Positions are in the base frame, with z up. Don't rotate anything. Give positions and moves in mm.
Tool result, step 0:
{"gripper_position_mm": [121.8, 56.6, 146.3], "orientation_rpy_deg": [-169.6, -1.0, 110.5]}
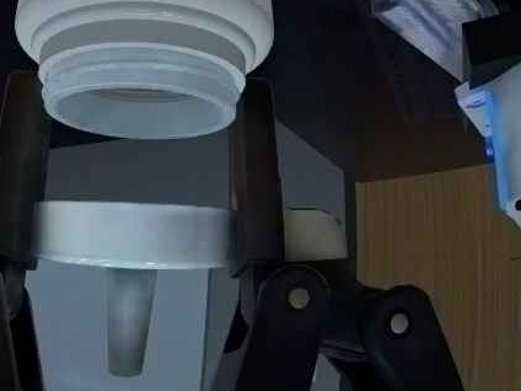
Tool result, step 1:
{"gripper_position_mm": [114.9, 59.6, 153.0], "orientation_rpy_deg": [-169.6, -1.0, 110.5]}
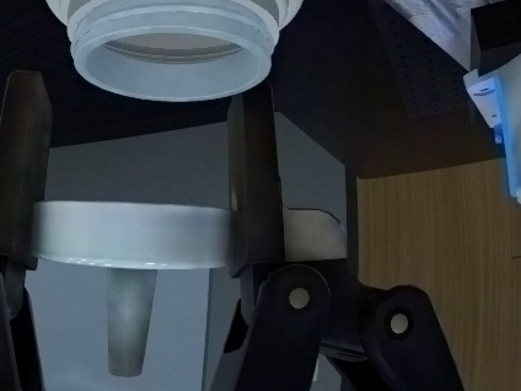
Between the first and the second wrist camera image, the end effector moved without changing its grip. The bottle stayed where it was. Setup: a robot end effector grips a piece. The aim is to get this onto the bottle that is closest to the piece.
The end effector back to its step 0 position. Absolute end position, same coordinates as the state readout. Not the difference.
[121.8, 56.6, 146.3]
